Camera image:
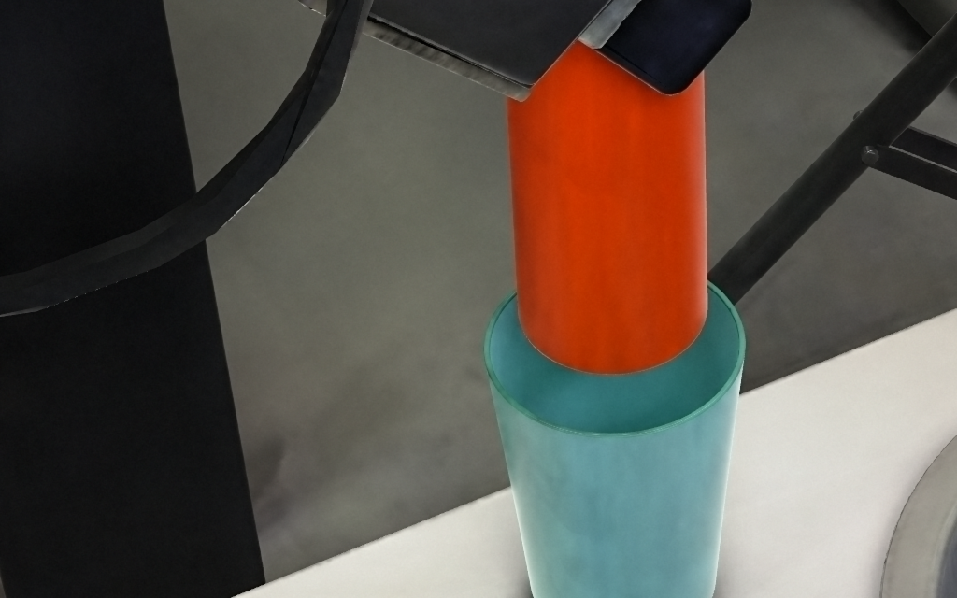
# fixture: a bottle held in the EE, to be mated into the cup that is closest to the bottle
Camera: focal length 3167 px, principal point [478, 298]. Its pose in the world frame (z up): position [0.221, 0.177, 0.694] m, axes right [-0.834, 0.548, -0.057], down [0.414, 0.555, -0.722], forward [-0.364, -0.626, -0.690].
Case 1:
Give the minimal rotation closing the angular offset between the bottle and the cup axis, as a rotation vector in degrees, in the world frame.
[-1, 1, 0]
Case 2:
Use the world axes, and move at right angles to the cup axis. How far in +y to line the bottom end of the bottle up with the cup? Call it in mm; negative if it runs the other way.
0
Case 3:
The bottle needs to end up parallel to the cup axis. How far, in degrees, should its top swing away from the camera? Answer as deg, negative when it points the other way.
-0.7
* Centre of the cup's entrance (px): [614, 342]
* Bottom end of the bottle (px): [612, 311]
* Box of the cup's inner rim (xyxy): [489, 258, 739, 431]
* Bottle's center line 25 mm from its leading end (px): [609, 210]
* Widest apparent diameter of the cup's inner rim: 249 px
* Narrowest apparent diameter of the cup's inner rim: 173 px
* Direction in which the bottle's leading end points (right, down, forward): [0.05, 0.73, 0.68]
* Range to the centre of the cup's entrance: 59.0 cm
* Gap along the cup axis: 8 mm
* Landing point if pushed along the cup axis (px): [613, 341]
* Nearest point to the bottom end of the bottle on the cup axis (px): [613, 312]
